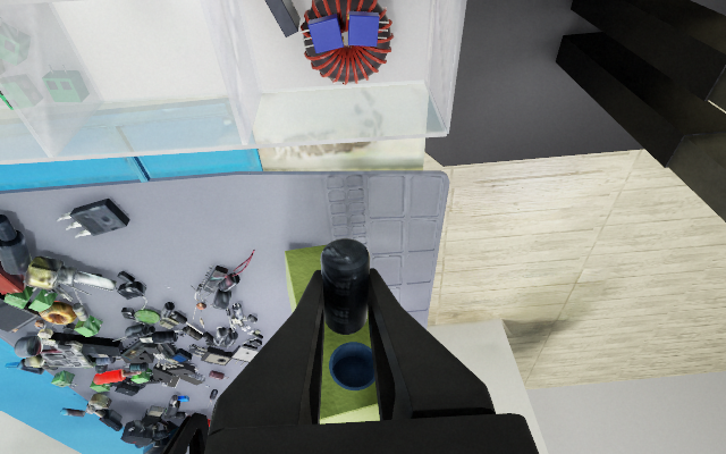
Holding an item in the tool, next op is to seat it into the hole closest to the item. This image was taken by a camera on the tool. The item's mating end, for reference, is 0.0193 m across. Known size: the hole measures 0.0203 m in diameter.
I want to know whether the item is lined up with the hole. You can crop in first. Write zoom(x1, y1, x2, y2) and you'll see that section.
zoom(230, 230, 440, 440)
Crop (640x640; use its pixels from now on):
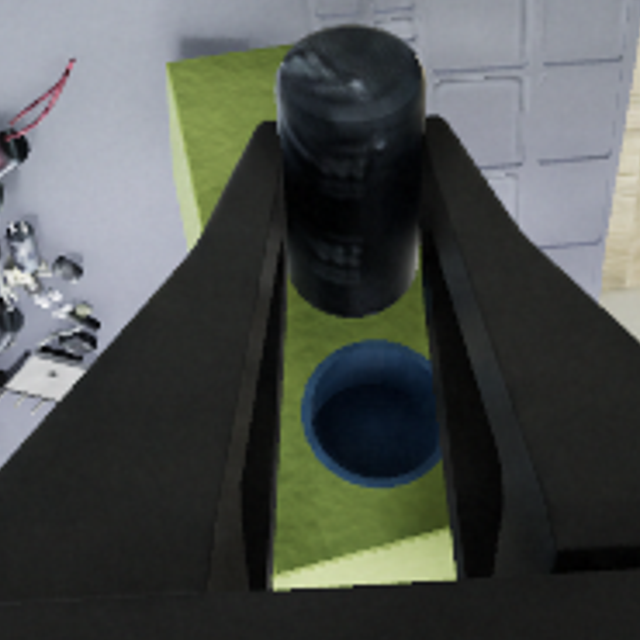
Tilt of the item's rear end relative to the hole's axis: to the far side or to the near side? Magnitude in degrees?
4.4° to the far side
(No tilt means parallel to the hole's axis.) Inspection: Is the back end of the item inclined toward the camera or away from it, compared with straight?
The back end is inclined 4.4° away from the camera.
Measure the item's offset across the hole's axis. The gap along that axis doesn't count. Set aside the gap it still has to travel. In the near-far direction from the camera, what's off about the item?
It's too far from the camera.
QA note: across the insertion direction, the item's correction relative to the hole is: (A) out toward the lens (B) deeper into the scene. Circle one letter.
A
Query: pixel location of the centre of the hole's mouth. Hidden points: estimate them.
(378, 410)
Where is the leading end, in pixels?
(352, 269)
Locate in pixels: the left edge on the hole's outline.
(310, 400)
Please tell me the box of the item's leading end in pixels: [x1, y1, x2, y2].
[289, 220, 415, 323]
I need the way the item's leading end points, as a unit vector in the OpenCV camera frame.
[-0.02, 0.77, 0.63]
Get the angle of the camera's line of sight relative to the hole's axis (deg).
26.4
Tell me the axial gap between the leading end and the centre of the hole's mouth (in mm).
15.7
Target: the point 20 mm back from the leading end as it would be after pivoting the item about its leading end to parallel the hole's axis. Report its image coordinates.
(362, 188)
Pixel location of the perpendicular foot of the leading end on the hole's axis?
(387, 358)
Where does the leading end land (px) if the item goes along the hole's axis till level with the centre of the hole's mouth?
(345, 324)
